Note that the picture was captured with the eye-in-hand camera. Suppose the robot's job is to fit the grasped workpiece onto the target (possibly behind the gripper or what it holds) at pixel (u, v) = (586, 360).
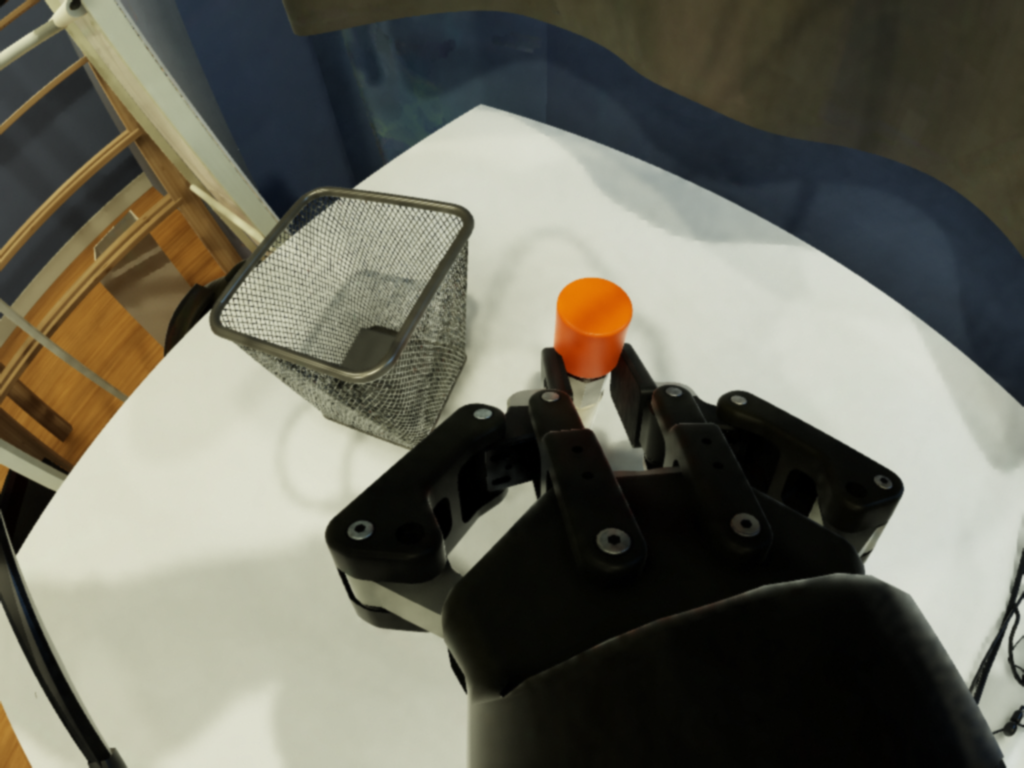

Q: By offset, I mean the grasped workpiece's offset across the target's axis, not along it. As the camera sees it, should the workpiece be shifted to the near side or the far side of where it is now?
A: the near side
